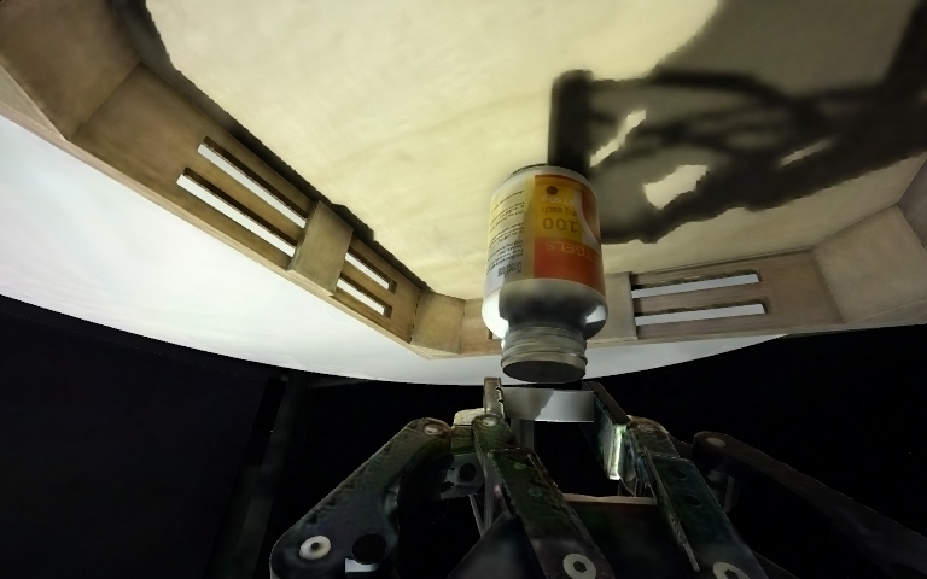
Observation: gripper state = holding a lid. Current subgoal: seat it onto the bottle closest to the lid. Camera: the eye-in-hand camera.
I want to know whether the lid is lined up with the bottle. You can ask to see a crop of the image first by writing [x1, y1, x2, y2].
[450, 270, 610, 430]
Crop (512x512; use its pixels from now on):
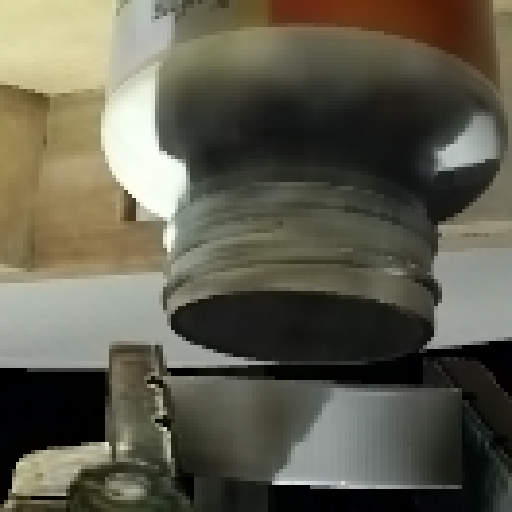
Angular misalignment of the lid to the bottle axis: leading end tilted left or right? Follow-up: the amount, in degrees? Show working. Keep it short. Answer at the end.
Leading end at [301, 382]
10 mm back along its center line: [302, 462]
If it were straight, that would be at [301, 461]
The difference has a component of 0.6 px right
At about 7.97 px/mm, that's 0.6 / 7.97 = 0.1 mm
Its tail end leans asin(0.1 / 10) = 1° that way, so its leading end points left
Answer: 1° left
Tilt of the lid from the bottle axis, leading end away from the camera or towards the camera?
towards
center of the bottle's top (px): [298, 330]
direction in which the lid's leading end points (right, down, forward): [0.04, -0.96, 0.27]
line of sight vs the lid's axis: 89°
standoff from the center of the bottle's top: 6.0 mm
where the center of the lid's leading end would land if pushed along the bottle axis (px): [300, 337]
